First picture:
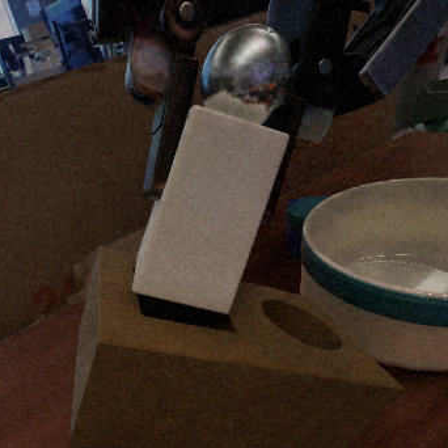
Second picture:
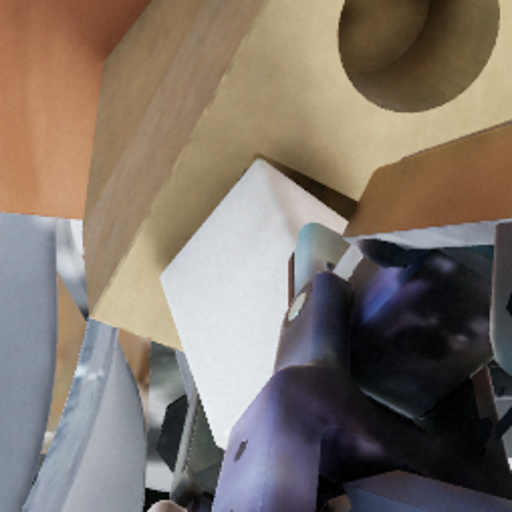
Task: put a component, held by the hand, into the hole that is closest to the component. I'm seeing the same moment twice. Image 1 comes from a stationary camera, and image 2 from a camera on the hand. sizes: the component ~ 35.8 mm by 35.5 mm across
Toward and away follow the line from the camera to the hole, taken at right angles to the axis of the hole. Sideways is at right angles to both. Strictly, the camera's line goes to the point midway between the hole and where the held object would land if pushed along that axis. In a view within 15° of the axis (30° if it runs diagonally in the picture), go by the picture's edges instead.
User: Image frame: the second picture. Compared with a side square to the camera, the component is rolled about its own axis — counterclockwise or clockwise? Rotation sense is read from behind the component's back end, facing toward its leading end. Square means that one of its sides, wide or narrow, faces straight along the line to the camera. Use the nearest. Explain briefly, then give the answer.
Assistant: Across its leading end, its midline runs from x=218, y=314 to x=319, y=199
Square to the camera, that would run from x=194, y=287 to x=341, y=229
So it's rolled about 31° counterclockwise
Answer: Counterclockwise
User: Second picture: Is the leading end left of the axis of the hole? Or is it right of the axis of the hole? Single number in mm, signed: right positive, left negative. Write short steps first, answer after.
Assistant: Leading end at x=268, y=258, hole at x=283, y=252
Gap along the axis ≈ 3.3 mm
Pushed straight in, it lands at x=264, y=252
Its miss has a component of 16.3 px left
Scale that way ≈ 4.38 px/mm
Offset = 16.3 / 4.38 = 3.7 mm
Answer: -3.7
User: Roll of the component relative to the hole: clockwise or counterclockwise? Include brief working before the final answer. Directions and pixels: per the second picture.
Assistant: Across its leading end, its midline runs from x=218, y=314 to x=319, y=199
Matched to the hole, that would run from x=228, y=319 to x=309, y=193
So it's rolled about 9° clockwise
Answer: Clockwise
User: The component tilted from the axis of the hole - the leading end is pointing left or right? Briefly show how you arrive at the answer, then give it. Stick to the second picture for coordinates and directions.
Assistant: Leading end at x=268, y=258
10 mm back along its center line: x=276, y=280
If it were straight, that would be at x=279, y=279
The difference has a component of 2.9 px left
At about 4.69 px/mm, that's 2.9 / 4.69 = 0.6 mm
Its back end leans asin(0.6 / 10) = 3° that way, so its leading end points right
Answer: Right
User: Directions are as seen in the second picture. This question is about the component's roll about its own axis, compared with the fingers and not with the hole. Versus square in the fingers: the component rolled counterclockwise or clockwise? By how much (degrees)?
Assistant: 8 degrees clockwise
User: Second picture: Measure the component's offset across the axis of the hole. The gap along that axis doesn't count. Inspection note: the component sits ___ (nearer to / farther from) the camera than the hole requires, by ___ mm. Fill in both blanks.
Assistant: Nearer to, 2.7 mm
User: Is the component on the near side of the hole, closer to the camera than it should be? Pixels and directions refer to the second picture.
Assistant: Yes
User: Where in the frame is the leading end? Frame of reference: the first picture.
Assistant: x=177, y=284
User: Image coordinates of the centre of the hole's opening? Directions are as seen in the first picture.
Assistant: x=181, y=297
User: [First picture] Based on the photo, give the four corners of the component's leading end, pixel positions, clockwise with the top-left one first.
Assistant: x=136, y=257, x=213, y=276, x=229, y=316, x=131, y=293
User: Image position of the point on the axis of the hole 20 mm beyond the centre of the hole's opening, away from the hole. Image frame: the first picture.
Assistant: x=200, y=250
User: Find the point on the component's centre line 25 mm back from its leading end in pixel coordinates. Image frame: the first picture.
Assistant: x=198, y=222
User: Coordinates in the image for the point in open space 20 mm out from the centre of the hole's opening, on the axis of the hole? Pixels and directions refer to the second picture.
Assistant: x=308, y=294
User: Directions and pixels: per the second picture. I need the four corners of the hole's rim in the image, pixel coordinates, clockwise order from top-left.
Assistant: x=255, y=151, x=389, y=216, x=308, y=343, x=174, y=290
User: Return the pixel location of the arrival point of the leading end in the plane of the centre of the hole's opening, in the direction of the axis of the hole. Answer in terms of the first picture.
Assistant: x=175, y=291
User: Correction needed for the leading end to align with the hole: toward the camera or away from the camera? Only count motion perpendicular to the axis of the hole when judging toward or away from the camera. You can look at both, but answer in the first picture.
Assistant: Toward
